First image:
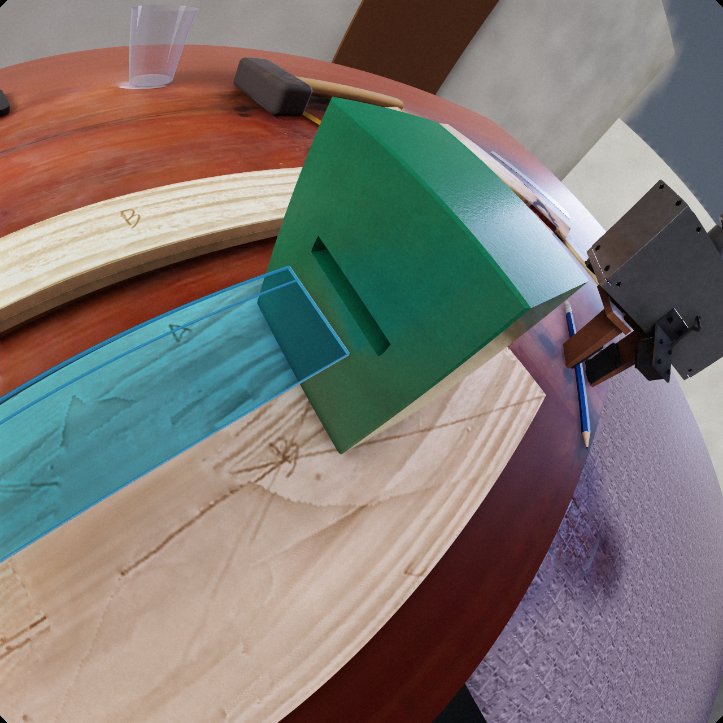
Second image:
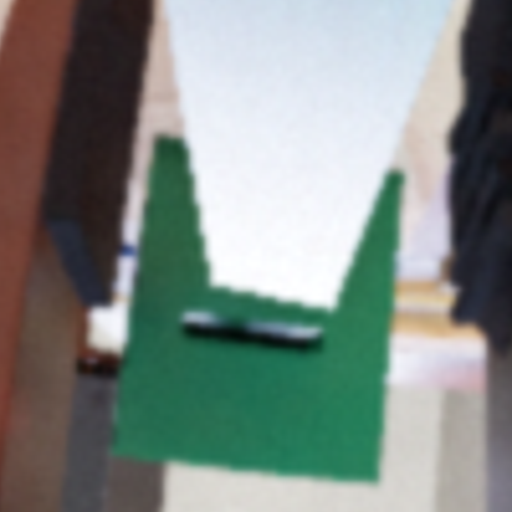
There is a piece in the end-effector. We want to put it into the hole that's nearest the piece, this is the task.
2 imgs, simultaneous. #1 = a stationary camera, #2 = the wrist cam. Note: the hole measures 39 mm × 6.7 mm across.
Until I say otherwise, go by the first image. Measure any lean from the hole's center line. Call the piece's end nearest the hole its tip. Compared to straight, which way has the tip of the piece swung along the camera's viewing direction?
Away from the camera
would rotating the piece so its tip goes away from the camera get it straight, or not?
no
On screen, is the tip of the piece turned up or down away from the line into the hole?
up
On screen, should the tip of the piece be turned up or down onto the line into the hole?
down
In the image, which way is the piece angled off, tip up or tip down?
Tip up
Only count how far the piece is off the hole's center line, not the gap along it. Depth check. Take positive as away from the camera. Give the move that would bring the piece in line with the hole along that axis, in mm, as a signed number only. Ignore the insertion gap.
-11
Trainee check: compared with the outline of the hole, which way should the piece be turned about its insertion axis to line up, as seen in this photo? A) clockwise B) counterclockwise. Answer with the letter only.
B
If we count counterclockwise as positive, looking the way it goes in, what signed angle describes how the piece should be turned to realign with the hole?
6°
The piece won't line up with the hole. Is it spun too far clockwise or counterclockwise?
It's spun 6° too far clockwise.
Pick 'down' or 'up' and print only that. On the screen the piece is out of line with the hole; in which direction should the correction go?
up
